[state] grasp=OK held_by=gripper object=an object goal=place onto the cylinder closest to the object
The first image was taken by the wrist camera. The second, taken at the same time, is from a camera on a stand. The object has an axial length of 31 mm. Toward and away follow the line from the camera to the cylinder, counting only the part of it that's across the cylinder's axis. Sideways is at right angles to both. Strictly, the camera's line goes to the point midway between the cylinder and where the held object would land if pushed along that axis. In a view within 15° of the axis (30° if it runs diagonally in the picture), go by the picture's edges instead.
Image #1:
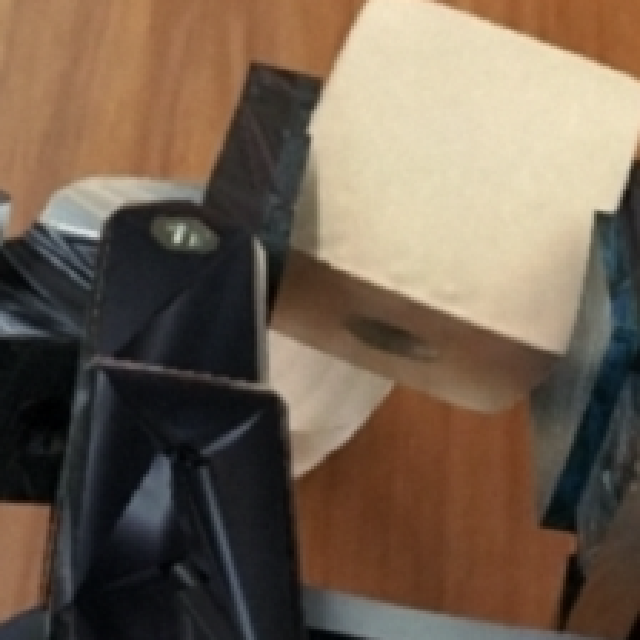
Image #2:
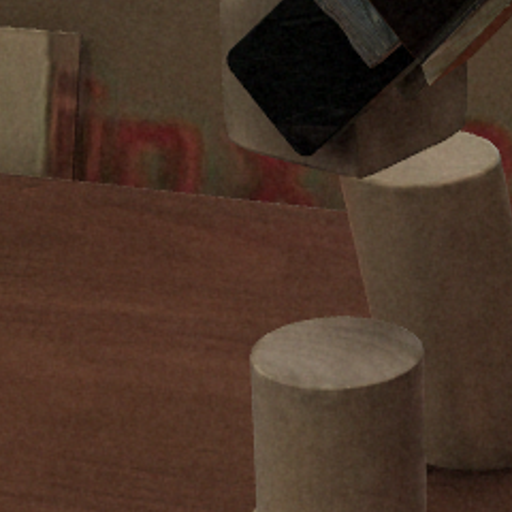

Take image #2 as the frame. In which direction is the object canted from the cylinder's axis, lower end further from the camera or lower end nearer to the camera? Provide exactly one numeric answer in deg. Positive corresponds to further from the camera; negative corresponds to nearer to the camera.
-1
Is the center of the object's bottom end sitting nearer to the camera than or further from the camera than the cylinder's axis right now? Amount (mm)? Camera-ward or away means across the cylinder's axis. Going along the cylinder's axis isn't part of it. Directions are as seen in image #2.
further, 8.7 mm
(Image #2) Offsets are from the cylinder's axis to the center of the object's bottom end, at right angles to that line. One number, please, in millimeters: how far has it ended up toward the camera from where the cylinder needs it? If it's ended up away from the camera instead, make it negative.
-8.7 mm
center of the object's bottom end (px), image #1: (413,252)
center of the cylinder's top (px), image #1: (300,324)
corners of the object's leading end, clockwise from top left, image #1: (338,89), (575,187), (493,422), (238,318)
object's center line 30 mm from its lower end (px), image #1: (470,157)
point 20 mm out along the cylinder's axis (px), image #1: (316,284)
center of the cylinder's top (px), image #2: (336,351)
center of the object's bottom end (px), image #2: (345,138)
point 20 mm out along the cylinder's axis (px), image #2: (332,239)
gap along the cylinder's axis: 34.1 mm
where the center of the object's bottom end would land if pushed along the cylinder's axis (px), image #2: (352,328)
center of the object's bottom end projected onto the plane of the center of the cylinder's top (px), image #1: (370,325)
